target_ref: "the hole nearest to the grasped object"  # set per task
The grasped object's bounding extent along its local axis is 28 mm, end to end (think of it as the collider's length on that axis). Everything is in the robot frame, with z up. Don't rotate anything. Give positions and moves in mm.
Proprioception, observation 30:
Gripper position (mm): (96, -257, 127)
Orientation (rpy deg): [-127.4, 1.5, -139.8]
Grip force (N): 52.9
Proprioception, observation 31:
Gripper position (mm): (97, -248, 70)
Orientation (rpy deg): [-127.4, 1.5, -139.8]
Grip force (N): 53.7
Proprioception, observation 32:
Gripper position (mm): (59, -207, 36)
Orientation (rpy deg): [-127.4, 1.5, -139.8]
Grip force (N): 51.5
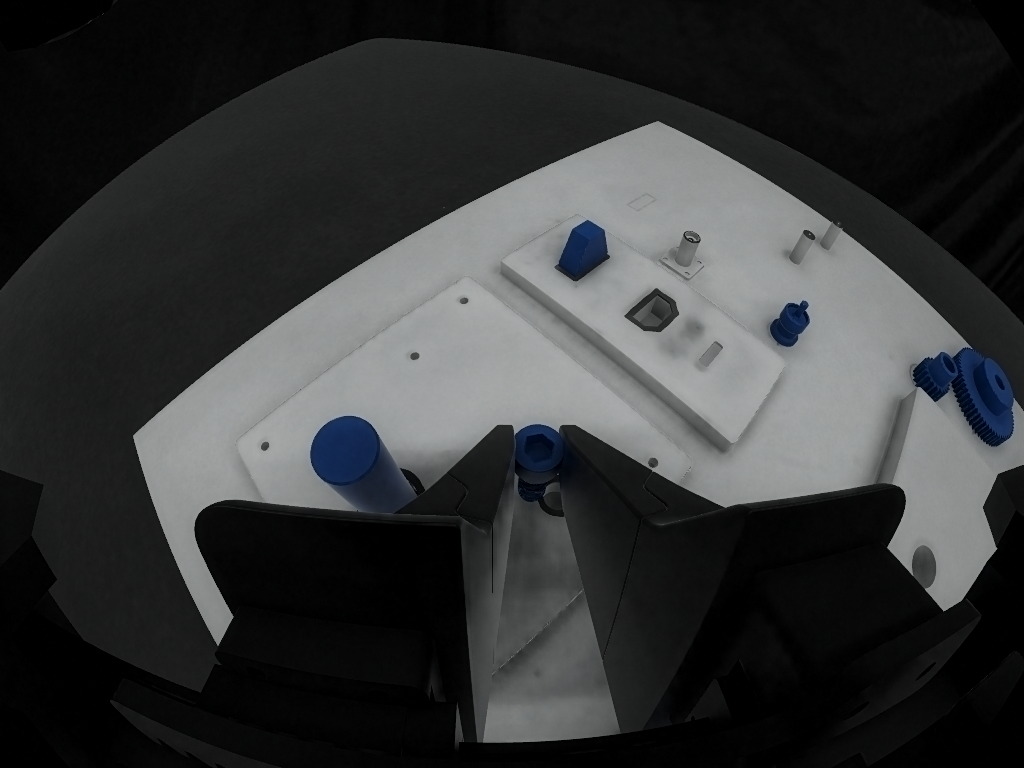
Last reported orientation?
[-127.4, 1.5, -139.8]

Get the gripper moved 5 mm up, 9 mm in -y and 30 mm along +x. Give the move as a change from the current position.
(30, -9, 5)

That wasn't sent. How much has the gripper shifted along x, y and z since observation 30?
(-37, 50, -91)
